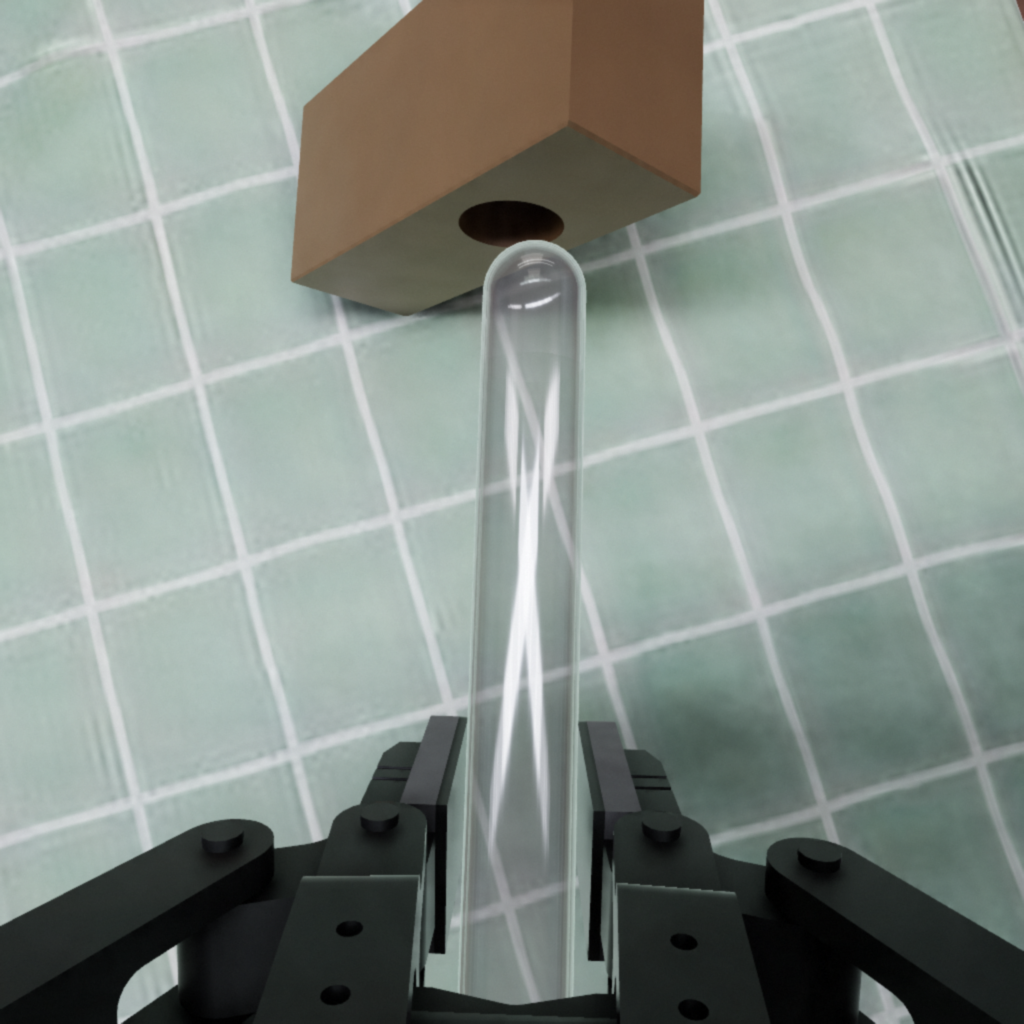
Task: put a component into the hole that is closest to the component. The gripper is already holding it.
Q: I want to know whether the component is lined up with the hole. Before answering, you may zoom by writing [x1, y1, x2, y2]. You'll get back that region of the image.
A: [270, 0, 880, 610]
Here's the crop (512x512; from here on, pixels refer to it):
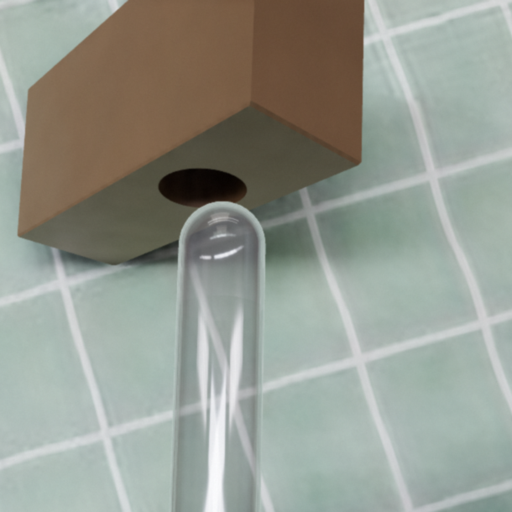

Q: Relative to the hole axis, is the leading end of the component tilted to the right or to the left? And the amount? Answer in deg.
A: left, 1°

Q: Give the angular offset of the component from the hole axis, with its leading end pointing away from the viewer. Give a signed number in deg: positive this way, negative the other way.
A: 2

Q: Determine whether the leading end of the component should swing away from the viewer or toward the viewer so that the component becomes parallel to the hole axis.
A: toward

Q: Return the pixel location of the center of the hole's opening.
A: [202, 189]

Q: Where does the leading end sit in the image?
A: [223, 205]

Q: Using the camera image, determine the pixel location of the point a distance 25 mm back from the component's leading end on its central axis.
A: [220, 313]

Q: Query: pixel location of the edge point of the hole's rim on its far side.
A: [202, 207]

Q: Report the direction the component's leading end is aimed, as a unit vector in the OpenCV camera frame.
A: [0.03, -0.99, 0.14]

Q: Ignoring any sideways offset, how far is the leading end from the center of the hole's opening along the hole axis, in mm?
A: 4 mm

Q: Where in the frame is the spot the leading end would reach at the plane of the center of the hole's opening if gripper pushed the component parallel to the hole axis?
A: [223, 189]
